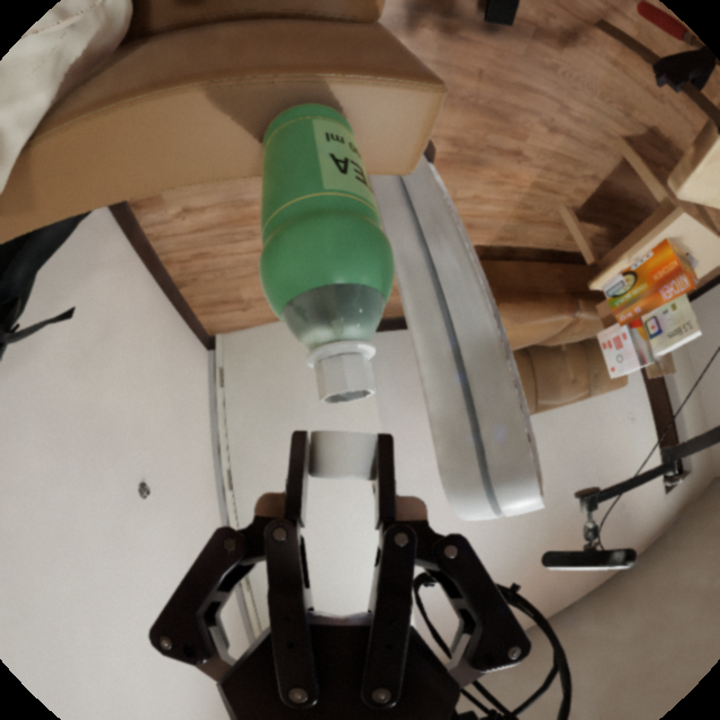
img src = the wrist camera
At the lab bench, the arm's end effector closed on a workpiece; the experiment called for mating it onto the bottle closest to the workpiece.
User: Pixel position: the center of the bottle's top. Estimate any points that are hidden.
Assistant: (347, 397)
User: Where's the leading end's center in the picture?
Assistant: (345, 435)
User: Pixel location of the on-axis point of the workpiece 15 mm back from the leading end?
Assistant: (343, 469)
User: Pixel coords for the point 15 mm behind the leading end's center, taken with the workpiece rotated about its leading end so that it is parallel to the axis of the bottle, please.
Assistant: (350, 469)
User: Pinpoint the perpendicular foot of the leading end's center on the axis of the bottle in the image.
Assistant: (353, 433)
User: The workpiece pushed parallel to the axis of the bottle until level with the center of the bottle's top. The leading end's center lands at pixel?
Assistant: (339, 399)
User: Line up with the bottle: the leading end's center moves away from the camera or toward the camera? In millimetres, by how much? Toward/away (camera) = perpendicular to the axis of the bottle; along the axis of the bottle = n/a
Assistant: Hard to tell from this view: probably between 7.0 mm toward and 4.0 mm away. A closer look or another angle would help.
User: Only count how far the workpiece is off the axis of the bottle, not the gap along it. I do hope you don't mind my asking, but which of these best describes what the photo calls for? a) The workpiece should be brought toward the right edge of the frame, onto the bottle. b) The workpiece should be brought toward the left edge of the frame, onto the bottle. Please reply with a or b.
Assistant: a
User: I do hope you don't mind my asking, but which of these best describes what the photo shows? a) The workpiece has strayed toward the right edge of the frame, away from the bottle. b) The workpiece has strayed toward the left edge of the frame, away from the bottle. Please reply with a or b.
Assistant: b
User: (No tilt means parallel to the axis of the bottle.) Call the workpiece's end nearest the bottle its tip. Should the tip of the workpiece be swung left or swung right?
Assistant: It should be swung left.
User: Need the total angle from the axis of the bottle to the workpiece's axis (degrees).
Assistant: 12°
